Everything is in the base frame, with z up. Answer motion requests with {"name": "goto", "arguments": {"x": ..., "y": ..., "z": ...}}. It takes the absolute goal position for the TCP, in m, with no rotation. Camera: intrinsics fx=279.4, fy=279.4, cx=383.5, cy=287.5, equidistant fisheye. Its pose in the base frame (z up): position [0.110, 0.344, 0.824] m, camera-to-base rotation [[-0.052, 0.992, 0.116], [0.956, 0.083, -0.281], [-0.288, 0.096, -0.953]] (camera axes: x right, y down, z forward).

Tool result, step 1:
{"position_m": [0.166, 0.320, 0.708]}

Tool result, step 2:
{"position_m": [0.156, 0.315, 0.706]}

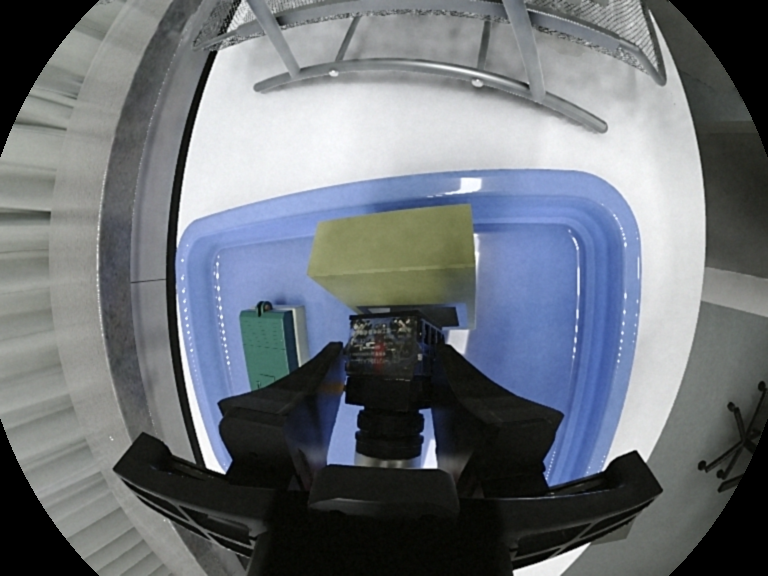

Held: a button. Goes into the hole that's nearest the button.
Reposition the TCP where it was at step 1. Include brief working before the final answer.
Now at [0.156, 0.315, 0.706]
Move by [0.010, 0.005, 0.002]
x: 0.156 + 0.010 = 0.166
y: 0.315 + 0.005 = 0.320
z: 0.706 + 0.002 = 0.708
Answer: {"name": "goto", "arguments": {"x": 0.166, "y": 0.320, "z": 0.708}}
